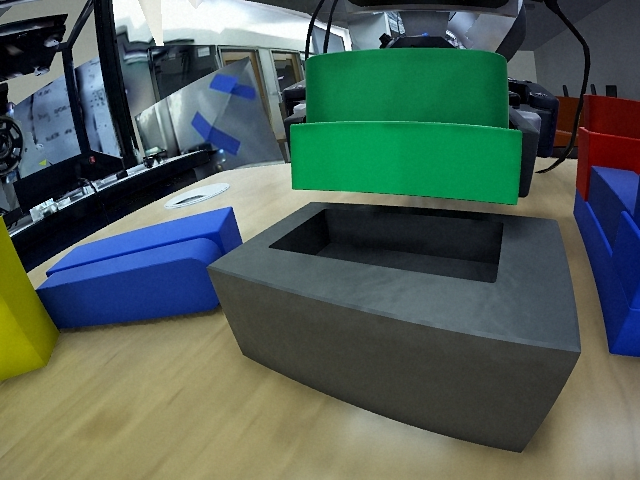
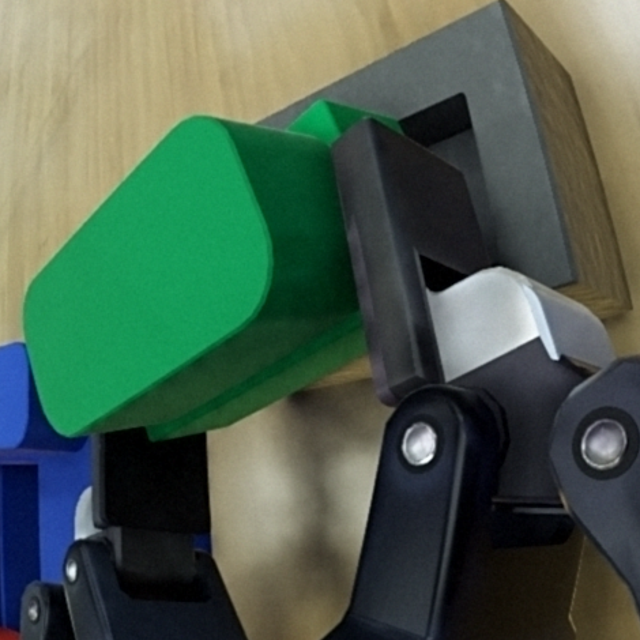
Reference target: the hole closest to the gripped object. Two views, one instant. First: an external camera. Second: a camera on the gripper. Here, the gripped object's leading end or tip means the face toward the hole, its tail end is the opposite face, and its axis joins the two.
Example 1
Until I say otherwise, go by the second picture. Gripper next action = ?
Tilt the gripped object's tail end 11.1 degrees toward the top of the picture and 2.4 degrees away from the viewer, pivoting on its leading end. Roll it 13.0 degrees clockwise, as seen from its tail end. Shift the gripped object 13.0 mm toward the top of the picture and 5.3 mm away from the viewer. Then guide it straight in.
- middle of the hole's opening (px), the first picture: (386,235)
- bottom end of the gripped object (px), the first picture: (405,187)
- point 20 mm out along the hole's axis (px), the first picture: (379,166)
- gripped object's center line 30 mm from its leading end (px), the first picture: (406,90)
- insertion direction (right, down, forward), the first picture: [0.17, 0.89, 0.41]
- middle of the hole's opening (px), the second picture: (335,227)
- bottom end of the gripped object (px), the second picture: (301,290)
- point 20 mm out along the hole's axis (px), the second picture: (265,201)
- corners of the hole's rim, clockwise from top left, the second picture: (216,202), (464,90), (500,260), (223,341)
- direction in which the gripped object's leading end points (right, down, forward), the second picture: [0.68, 0.09, 0.72]
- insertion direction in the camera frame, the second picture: [0.67, 0.29, 0.69]
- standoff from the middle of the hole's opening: 9.9 mm
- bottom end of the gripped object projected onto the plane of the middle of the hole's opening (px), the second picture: (335,298)
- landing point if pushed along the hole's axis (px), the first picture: (408,217)

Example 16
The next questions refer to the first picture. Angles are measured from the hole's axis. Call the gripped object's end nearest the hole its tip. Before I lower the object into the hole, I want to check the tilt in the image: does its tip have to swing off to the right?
Yes
